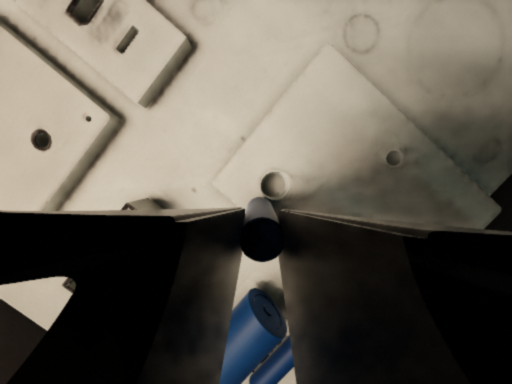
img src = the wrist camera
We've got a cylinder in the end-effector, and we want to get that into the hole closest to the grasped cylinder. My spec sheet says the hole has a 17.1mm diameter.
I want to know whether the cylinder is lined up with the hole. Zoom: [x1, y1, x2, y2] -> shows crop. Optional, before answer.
[200, 160, 310, 270]
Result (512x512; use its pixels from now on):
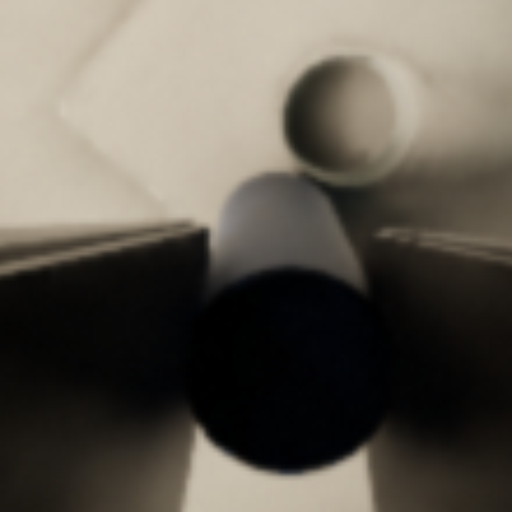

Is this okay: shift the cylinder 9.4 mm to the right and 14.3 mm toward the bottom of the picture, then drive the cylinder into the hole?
Not yet. That move goes the wrong way. Shift the cylinder 9.4 mm to the right and 14.3 mm toward the top of the picture. Then slide it straight in.

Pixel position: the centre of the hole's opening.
[348, 120]

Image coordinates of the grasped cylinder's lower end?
[277, 229]

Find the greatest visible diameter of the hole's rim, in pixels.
132

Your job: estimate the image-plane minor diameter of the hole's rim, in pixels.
129

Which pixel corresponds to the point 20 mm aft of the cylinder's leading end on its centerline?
[280, 269]

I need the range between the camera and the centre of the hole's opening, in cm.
10.8 cm

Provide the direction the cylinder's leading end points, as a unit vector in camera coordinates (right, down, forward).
[0.00, -0.11, 0.99]

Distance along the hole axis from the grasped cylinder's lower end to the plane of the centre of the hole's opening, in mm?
Hard to tell from nearly end-on: about 0 to 5 mm. A side view would help.

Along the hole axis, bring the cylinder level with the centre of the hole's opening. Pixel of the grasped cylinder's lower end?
[276, 228]

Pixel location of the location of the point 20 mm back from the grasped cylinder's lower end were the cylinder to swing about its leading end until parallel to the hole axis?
[282, 267]
